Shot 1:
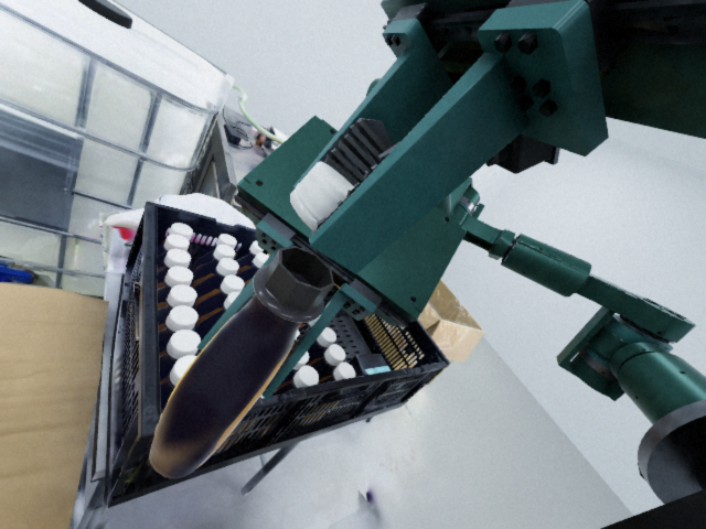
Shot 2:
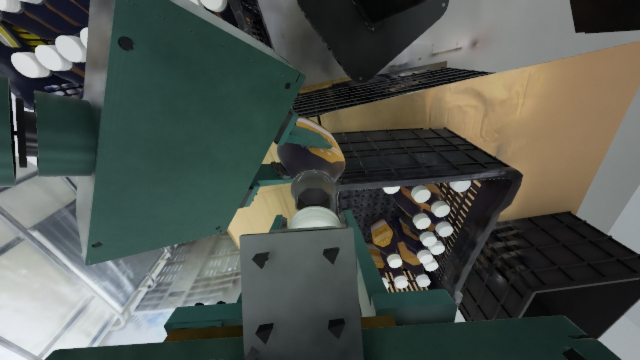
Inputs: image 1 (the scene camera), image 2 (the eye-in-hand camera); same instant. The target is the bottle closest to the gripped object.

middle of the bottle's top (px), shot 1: x=307, y=266
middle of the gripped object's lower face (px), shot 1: x=323, y=223
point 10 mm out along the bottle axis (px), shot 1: x=318, y=251
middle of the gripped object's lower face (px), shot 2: x=314, y=228
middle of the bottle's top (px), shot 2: x=314, y=202
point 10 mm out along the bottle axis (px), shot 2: x=314, y=210
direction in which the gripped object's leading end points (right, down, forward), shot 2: [-0.03, -0.36, 0.93]
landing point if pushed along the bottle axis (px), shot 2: x=314, y=207
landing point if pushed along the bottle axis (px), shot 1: x=297, y=263
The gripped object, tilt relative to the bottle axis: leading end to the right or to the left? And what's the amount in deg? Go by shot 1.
9° left
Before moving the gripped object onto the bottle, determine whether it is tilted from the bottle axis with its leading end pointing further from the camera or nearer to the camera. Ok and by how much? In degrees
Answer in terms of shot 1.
4° nearer
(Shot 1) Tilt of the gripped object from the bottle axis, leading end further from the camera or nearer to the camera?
nearer
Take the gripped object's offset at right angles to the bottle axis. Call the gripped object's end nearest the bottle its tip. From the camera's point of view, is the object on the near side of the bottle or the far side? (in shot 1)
The near side.
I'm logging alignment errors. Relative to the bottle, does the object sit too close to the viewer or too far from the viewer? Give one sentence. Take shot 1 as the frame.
It sits too close to the viewer.
